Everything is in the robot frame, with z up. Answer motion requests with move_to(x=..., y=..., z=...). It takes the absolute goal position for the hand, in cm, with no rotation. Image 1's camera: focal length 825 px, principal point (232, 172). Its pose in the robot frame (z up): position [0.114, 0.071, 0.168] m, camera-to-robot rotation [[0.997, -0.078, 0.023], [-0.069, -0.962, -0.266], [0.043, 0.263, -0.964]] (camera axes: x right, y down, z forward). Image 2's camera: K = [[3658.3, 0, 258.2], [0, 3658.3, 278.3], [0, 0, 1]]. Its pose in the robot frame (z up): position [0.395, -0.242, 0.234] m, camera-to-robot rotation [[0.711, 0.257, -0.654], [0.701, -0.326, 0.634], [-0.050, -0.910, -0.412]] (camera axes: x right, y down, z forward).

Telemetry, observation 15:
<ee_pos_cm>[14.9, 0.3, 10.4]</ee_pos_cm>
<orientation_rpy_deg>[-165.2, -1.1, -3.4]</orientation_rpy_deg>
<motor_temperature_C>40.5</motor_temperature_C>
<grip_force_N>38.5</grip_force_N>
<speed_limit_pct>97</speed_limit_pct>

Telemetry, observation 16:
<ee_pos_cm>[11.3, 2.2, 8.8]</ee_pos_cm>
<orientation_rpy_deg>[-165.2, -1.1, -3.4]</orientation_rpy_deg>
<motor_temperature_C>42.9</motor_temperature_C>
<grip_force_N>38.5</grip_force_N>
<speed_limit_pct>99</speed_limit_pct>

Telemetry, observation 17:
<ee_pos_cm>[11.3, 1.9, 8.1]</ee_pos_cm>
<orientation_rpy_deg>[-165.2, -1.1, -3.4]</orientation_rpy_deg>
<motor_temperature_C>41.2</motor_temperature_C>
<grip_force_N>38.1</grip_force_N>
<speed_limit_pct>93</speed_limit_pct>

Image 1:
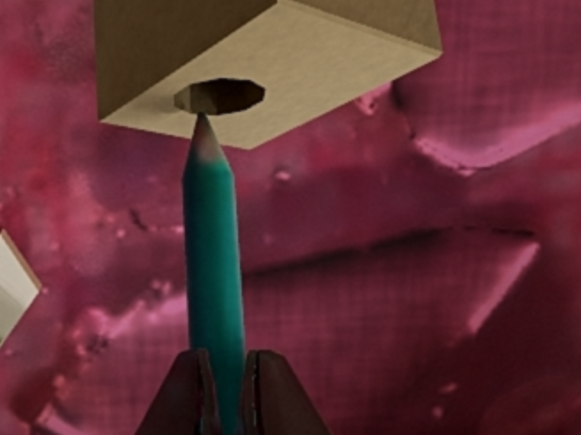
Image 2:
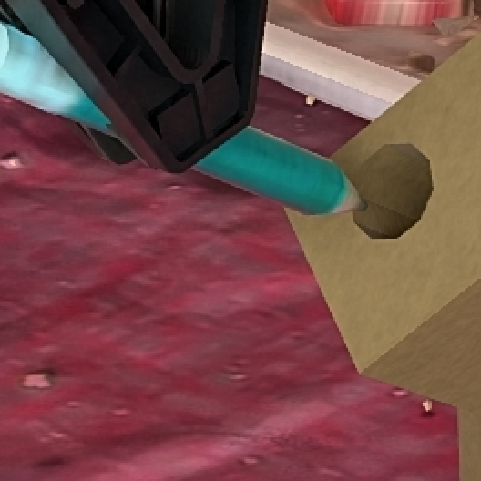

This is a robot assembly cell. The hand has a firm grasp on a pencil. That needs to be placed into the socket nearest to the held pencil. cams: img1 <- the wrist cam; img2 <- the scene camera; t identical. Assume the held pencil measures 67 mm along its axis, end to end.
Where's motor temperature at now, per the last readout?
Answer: 41.2 C
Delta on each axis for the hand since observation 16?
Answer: [0.0, -0.3, -0.7]
